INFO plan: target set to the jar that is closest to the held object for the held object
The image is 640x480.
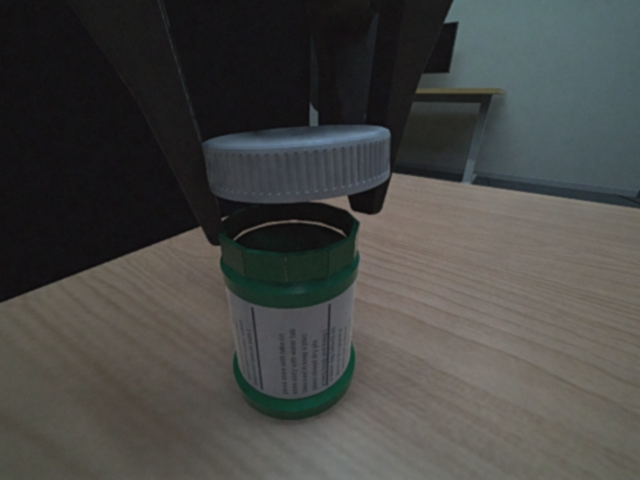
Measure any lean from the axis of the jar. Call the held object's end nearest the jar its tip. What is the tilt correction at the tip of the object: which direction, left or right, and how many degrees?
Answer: Left, 4°
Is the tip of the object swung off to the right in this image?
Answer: Yes.
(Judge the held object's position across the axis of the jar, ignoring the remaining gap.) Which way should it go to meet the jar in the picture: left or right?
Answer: Left
